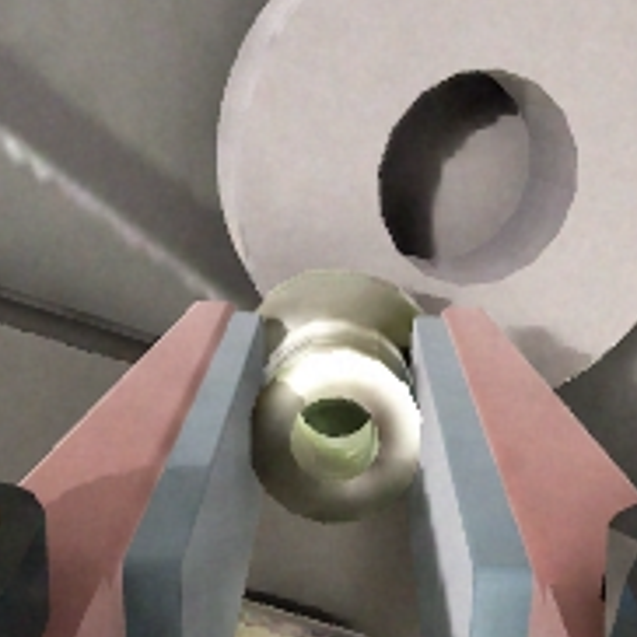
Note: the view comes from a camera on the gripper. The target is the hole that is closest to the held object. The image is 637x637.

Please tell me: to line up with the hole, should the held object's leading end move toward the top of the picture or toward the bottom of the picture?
up
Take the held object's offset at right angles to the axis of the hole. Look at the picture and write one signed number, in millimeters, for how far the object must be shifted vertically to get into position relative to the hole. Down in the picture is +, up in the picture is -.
-19 mm
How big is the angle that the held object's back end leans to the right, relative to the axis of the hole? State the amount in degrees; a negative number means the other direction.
-11
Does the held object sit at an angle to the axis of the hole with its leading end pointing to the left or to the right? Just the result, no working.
right
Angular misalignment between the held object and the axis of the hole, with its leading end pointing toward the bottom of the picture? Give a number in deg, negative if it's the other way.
5
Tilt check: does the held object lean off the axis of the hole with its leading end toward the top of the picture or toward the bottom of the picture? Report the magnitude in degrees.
5° down
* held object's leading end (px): [337, 375]
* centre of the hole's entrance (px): [479, 181]
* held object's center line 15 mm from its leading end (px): [337, 406]
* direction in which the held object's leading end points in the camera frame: [0.03, -0.36, 0.93]
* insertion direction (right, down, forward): [-0.17, -0.44, 0.88]
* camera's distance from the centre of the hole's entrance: 13.5 cm
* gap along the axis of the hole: 14 mm
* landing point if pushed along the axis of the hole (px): [316, 342]
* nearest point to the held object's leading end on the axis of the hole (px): [518, 198]
